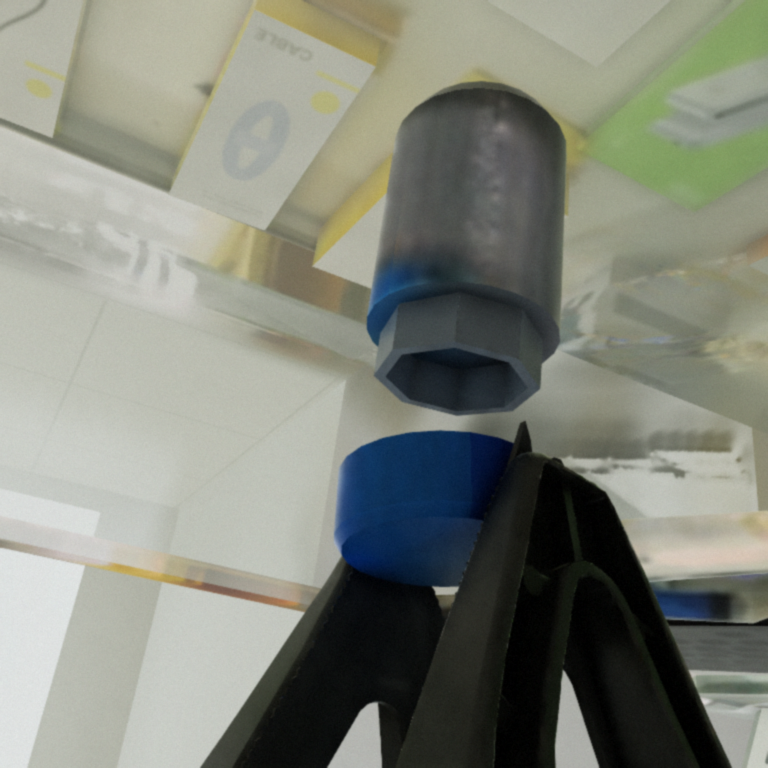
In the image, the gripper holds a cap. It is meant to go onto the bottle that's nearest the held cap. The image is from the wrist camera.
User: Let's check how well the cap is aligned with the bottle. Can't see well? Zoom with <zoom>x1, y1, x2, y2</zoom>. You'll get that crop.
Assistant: <zoom>290, 270, 600, 580</zoom>
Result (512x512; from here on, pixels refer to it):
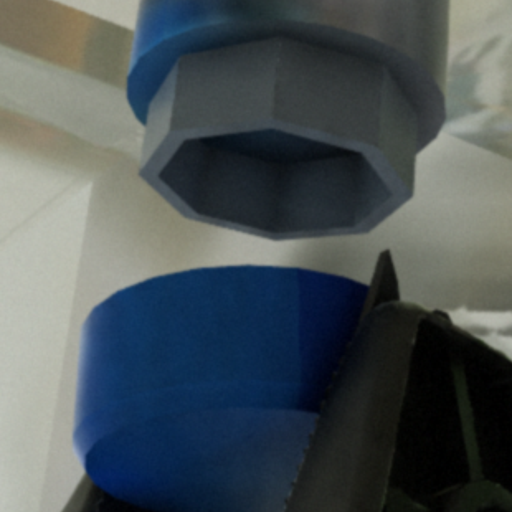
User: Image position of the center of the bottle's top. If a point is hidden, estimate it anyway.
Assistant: (273, 186)
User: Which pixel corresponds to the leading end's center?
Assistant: (250, 346)
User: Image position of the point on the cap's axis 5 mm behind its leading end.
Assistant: (250, 408)
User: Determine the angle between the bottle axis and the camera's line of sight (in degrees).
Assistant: 64
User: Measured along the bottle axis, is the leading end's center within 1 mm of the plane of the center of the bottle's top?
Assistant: No
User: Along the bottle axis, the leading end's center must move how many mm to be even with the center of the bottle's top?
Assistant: 11.2 mm
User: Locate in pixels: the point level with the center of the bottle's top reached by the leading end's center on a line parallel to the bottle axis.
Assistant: (263, 212)
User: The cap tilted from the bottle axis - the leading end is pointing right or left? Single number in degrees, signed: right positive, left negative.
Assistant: -5
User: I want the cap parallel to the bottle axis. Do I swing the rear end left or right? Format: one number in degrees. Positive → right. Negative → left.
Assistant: -5
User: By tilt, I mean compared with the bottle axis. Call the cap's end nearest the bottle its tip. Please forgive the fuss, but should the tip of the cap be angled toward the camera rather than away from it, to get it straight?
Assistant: Yes
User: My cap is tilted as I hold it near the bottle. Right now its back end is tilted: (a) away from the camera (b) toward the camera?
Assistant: b
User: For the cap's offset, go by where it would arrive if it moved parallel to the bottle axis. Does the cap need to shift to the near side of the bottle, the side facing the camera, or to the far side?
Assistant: near
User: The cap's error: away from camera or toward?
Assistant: Away from the camera.
